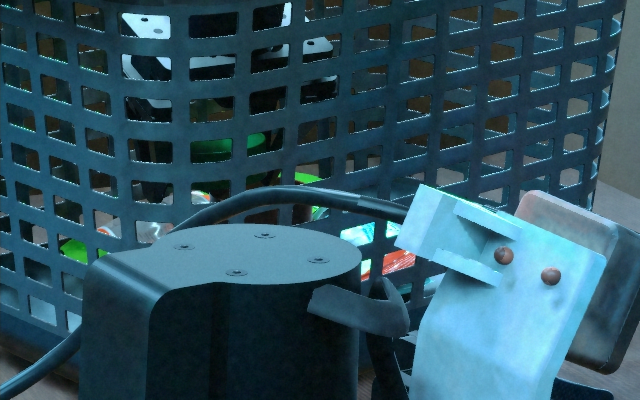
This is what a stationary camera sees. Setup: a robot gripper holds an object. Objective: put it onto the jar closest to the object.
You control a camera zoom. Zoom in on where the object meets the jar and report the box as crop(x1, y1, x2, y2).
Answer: crop(0, 10, 390, 400)
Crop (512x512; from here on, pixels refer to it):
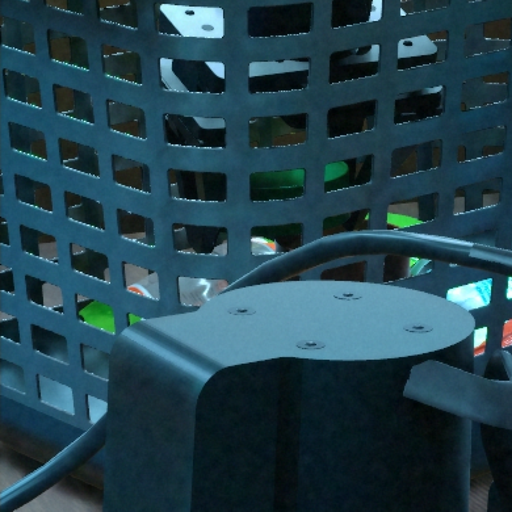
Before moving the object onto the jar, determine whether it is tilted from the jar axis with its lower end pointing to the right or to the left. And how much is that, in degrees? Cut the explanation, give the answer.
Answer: right, 1.1°
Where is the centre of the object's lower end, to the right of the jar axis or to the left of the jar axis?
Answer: left
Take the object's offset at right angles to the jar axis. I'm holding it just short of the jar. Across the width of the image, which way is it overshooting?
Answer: To the left.
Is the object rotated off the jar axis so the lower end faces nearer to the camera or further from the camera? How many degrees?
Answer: nearer, 1.3°
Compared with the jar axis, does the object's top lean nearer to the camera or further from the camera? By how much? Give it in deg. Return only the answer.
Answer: further, 1.3°
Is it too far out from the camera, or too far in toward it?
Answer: Too far in toward the camera, 14.4 mm.
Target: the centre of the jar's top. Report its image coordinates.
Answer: [342, 236]
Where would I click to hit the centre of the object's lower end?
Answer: [274, 216]
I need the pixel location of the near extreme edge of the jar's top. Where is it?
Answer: [343, 256]
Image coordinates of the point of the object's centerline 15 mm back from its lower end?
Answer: [273, 182]
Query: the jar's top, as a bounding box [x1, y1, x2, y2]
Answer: [274, 217, 410, 256]
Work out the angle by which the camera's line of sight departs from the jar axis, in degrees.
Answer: 73.4°
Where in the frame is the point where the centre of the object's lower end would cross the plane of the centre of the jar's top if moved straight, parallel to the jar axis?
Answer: [274, 246]
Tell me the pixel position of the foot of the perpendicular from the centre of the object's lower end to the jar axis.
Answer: [342, 206]
